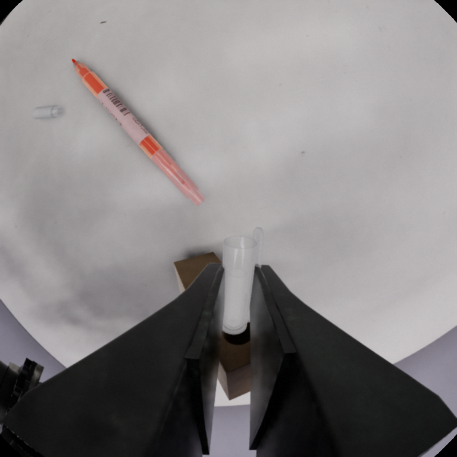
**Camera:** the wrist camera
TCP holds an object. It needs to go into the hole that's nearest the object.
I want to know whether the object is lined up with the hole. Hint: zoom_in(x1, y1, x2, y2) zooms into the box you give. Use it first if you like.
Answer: zoom_in(170, 190, 350, 370)
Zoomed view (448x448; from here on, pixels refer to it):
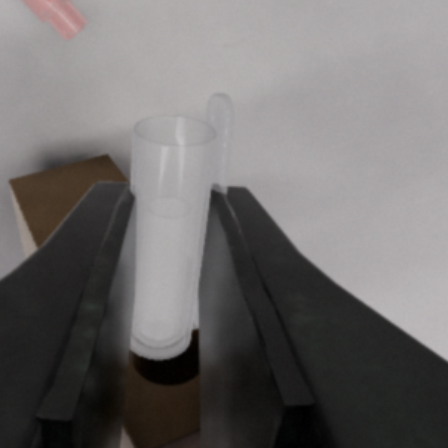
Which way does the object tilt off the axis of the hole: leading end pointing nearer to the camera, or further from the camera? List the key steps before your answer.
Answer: If it were straight, the object would be seen about 38° from end-on
It's seen about 46° from end-on
Its tail end leans 46 - 38 = 8° further from the camera, so its leading end points nearer to the camera
So: Nearer
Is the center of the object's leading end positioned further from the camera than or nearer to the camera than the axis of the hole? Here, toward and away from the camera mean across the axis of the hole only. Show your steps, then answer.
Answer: Leading end at [166, 334], hole at [178, 349]
Gap along the axis ≈ 7.6 mm
Pushed straight in, it lands at [166, 358]
Its miss has a component of 8.4 px nearer to the camera
Scale that way ≈ 4.16 px/mm
Offset = 8.4 / 4.16 = 2.0 mm
So: Nearer
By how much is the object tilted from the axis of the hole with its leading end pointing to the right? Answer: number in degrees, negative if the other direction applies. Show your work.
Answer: Leading end at [166, 334]
30 mm back along its center line: [180, 187]
If it were straight, that would be at [163, 203]
The difference has a component of 16.7 px to the right
At about 6.93 px/mm, that's 16.7 / 6.93 = 2.4 mm
Its tail end leans asin(2.4 / 30) = 5° that way, so its leading end points to the left
So: -5
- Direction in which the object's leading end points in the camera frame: [-0.05, 0.95, 0.31]
